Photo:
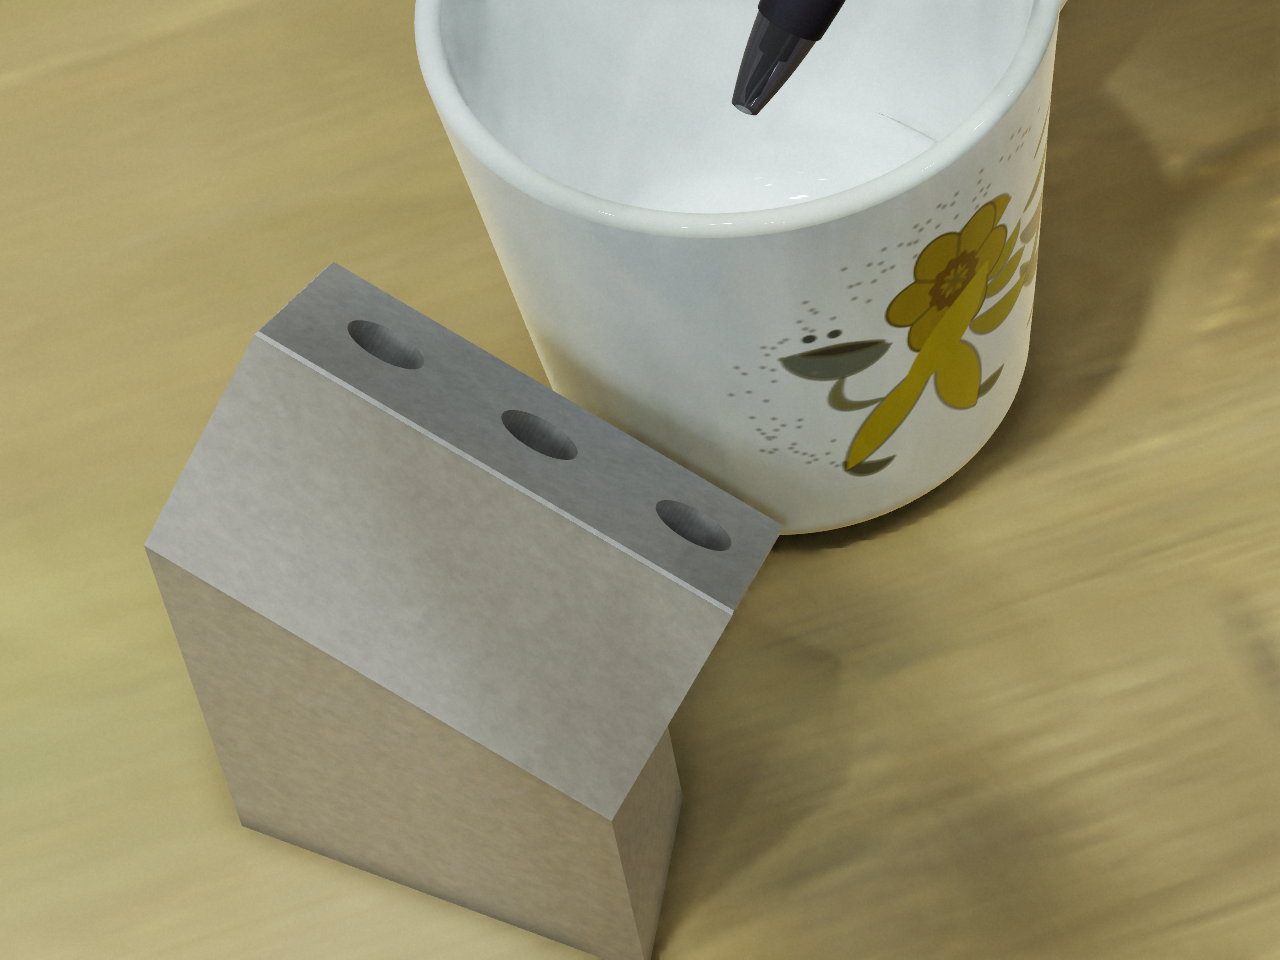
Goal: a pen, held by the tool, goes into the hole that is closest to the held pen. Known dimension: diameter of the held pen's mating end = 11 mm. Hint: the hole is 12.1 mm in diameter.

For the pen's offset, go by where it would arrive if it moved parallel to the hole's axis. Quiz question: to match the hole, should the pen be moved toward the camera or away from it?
Toward it
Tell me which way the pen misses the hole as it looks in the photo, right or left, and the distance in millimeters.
Right, 2.7 millimeters
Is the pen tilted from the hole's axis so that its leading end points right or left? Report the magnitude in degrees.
1 degree right
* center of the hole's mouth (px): x=539, y=434
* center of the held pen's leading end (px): x=743, y=109
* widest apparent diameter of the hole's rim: 85 px
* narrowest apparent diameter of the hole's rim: 31 px
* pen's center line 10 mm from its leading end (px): x=776, y=47
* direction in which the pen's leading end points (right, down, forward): [-0.44, 0.82, 0.38]
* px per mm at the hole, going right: 7.1
